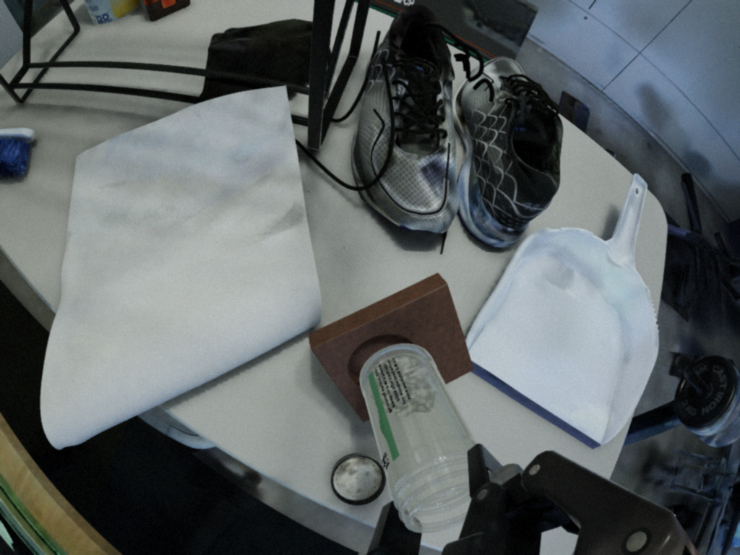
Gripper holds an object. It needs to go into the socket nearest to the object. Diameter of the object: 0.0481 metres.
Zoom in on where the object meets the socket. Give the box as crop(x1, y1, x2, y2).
crop(230, 225, 560, 555)
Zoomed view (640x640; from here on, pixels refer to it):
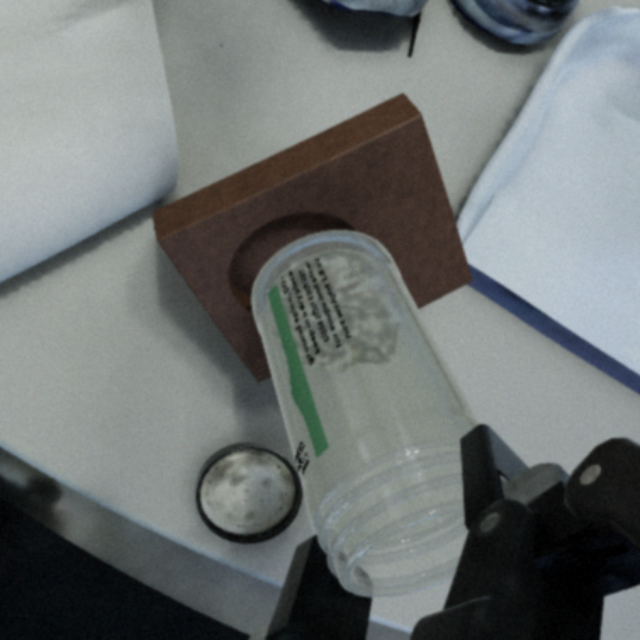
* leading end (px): (323, 287)
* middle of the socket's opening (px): (297, 269)
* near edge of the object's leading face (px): (302, 234)
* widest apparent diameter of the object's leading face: 147 px
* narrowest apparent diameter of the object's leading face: 106 px
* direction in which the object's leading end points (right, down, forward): [-0.19, -0.42, 0.89]
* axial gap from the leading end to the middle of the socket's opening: 21.3 mm
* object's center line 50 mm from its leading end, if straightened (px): (373, 404)

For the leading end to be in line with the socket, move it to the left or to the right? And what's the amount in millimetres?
left, 5.9 mm

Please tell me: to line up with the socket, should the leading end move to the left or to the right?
left

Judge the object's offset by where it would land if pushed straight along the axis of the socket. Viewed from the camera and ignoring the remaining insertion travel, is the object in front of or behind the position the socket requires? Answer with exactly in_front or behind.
in_front

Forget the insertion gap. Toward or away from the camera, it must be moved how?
Away from the camera

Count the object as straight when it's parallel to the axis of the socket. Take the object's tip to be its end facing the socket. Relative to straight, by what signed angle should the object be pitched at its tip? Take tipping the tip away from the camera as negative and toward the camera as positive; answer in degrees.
+2°

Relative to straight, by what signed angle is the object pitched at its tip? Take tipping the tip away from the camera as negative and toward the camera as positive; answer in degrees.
-2°
